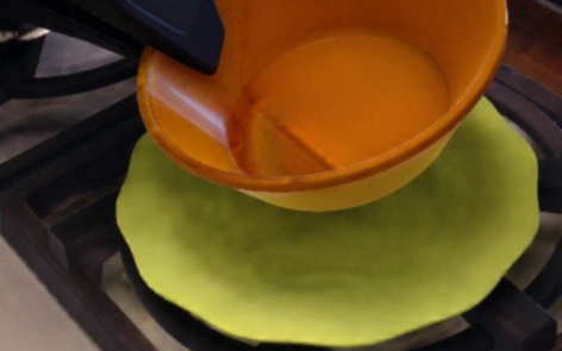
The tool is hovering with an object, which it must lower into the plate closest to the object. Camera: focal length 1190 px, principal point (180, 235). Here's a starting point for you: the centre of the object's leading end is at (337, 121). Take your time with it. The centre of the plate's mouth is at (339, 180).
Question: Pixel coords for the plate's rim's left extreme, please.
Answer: (169, 194)
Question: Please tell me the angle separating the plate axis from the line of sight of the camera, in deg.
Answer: 47.4°
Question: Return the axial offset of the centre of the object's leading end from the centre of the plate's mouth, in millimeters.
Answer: 14.6 mm
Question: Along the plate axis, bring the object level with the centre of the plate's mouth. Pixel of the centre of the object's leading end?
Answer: (341, 168)
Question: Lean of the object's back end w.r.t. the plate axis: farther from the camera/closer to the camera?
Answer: closer
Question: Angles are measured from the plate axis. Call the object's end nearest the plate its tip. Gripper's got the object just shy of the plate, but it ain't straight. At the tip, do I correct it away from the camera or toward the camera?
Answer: Toward
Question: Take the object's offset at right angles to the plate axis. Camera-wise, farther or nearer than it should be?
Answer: Farther
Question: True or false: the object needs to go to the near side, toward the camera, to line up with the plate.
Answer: True
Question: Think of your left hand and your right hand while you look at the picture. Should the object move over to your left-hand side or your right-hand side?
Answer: It should move over to the left-hand side.
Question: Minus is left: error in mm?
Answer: 0.8 mm
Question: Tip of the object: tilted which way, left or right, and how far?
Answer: 8.5° to the right
